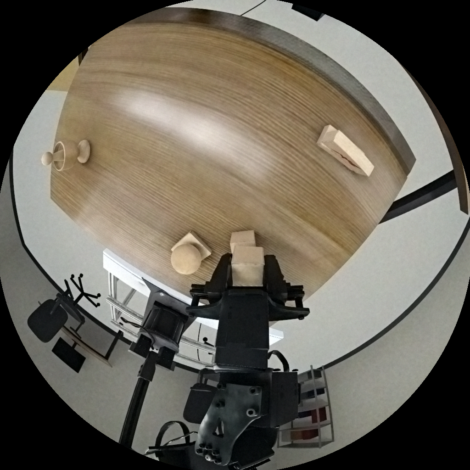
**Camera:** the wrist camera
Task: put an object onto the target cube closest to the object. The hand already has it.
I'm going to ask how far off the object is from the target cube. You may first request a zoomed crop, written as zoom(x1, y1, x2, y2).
zoom(190, 200, 290, 300)
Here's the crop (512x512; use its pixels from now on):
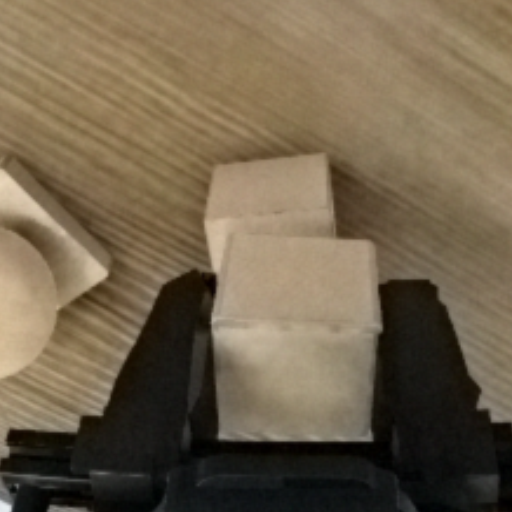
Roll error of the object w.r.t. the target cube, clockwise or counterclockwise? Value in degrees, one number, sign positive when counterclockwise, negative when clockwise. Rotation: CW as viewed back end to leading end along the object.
-11
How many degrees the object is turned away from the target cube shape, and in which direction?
11° clockwise
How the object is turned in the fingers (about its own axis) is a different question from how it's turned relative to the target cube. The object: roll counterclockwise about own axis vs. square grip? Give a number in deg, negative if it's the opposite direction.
-4
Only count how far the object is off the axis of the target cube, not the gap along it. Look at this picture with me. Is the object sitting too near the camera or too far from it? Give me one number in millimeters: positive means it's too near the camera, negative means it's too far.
+6.3 mm
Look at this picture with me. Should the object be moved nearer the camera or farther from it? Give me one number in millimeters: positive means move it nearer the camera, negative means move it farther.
-6.3 mm
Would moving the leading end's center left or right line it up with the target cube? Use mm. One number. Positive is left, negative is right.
5.6
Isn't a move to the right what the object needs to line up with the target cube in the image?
No
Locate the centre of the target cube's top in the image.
[274, 265]
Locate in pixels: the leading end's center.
[298, 295]
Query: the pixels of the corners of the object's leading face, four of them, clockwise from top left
[226, 230], [378, 239], [362, 352], [224, 344]
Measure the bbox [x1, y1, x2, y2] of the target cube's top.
[201, 206, 343, 318]
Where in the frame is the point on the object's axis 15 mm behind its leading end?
[296, 339]
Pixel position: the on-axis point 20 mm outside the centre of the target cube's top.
[271, 314]
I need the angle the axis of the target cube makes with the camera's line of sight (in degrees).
33
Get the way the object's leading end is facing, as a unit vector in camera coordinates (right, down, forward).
[0.09, -0.48, 0.87]
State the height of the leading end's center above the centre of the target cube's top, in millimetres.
21.1
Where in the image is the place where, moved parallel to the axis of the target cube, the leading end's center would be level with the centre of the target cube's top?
[298, 243]
